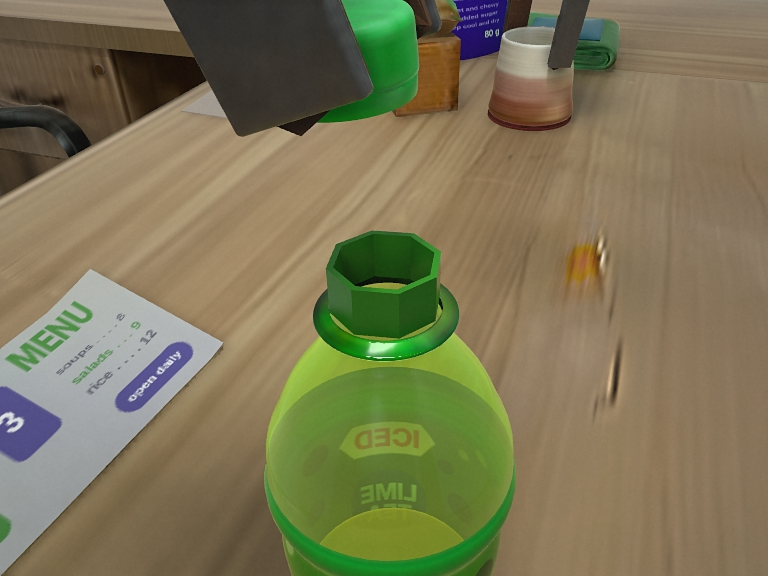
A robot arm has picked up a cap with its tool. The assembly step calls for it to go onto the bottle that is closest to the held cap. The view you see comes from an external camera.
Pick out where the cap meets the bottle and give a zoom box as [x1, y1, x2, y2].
[200, 0, 570, 370]
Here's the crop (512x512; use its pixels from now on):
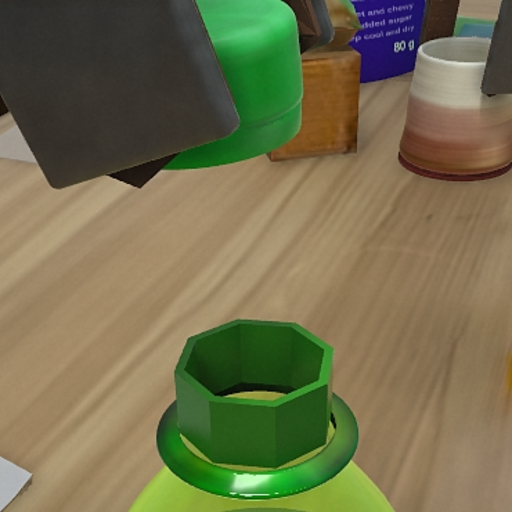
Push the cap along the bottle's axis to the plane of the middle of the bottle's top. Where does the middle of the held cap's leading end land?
(209, 328)
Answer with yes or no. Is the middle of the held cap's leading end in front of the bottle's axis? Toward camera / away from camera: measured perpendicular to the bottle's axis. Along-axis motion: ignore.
no
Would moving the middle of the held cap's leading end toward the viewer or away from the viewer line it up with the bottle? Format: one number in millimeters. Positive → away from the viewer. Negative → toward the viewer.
-9.6
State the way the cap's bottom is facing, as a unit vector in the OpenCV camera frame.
[0.08, 0.82, 0.57]
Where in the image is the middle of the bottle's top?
(255, 359)
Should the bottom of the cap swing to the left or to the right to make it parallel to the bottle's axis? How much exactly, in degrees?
3.4° left
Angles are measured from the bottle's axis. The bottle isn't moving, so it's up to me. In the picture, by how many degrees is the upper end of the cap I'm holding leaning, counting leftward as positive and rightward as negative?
3.4°
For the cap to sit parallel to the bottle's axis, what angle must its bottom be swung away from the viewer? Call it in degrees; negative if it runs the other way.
+0.7
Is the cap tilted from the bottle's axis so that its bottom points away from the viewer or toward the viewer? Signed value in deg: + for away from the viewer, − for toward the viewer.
-0.7
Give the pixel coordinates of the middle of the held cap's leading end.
(197, 130)
